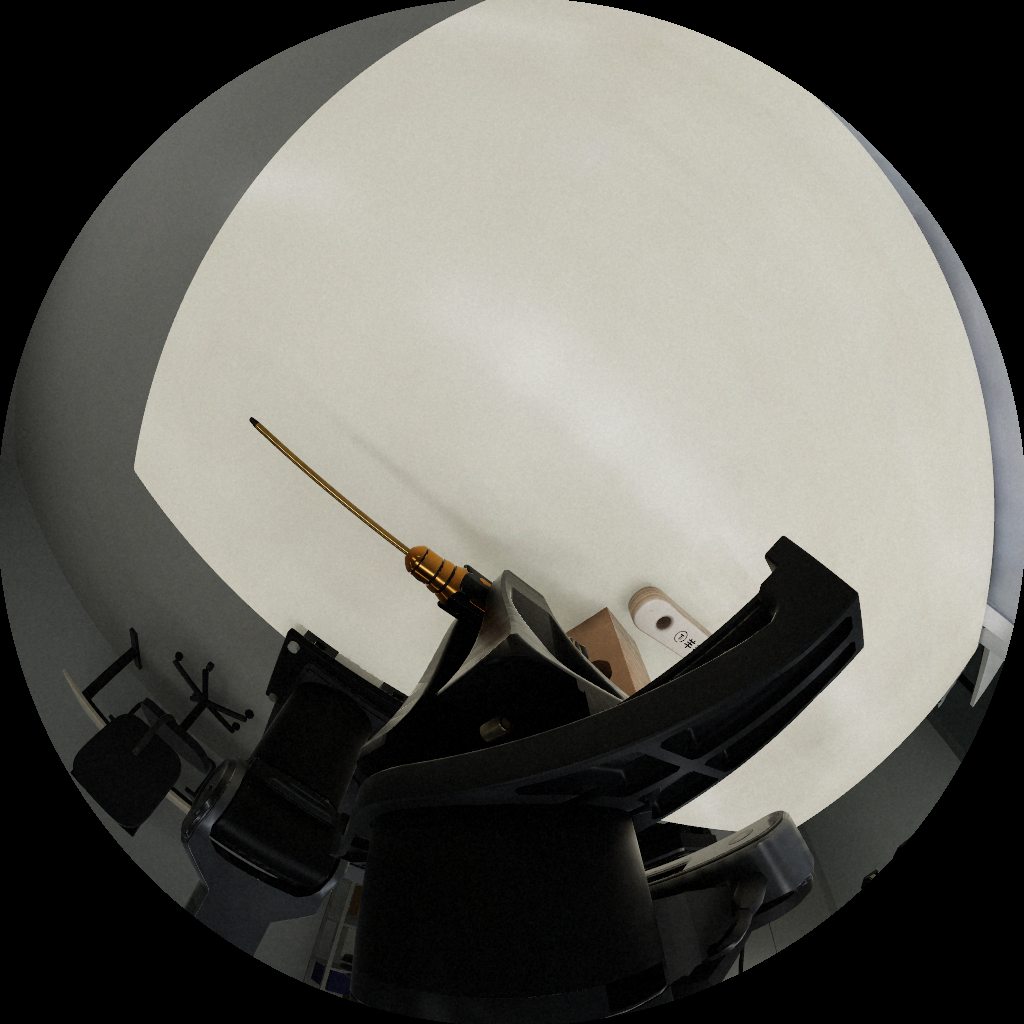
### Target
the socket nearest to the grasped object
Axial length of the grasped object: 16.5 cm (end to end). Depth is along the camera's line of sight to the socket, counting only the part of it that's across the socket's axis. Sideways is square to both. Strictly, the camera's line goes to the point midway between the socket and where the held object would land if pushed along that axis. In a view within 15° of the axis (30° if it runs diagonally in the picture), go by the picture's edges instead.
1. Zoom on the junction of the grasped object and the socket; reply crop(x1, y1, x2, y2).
crop(490, 490, 770, 770)
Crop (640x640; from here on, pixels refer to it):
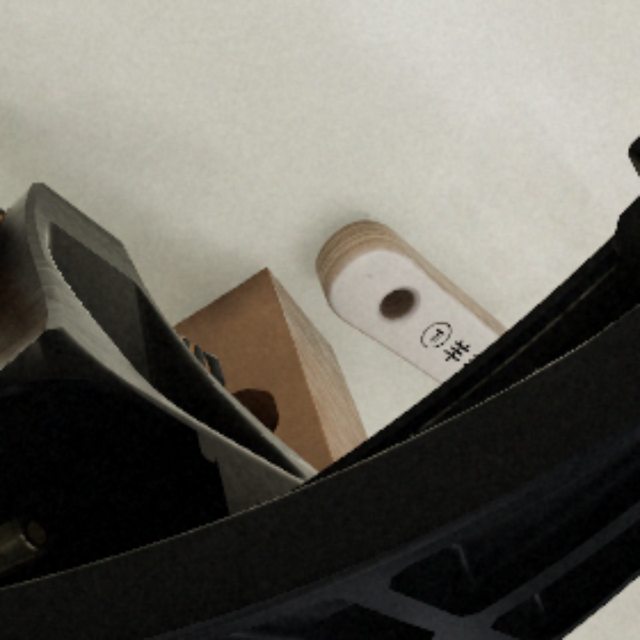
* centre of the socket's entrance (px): (233,430)
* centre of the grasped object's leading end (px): (189,399)
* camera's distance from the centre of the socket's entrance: 19.4 cm
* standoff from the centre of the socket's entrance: 2.86 cm
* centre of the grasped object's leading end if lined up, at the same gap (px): (163,359)
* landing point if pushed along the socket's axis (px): (263,471)
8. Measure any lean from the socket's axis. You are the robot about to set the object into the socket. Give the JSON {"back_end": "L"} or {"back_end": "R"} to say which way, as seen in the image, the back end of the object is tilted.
{"back_end": "L"}
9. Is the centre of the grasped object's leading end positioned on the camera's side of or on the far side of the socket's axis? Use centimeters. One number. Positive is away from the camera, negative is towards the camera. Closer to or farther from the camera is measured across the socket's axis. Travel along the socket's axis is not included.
-1.68
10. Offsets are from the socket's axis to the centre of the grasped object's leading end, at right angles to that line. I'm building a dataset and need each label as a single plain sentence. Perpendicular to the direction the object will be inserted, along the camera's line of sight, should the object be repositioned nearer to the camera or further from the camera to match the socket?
It should be repositioned further from the camera.
